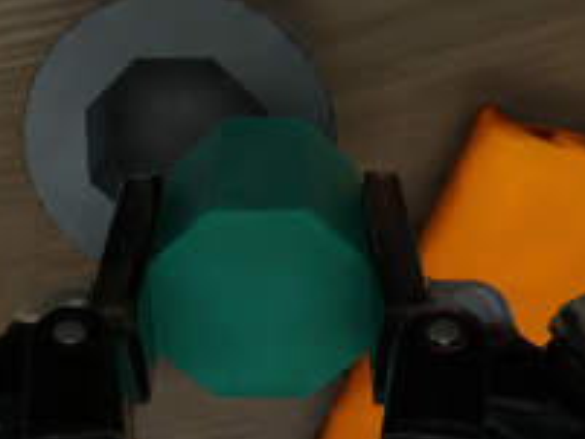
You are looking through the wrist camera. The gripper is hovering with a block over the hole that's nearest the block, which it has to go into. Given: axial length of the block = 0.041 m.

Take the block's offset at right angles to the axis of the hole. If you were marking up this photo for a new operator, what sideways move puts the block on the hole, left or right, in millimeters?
Left, 19.2 mm
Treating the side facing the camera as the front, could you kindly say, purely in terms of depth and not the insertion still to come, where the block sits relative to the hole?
Behind it
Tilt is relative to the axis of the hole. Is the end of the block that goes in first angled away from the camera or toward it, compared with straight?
toward
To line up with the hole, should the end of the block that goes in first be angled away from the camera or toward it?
away
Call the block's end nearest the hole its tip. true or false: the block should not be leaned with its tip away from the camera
false
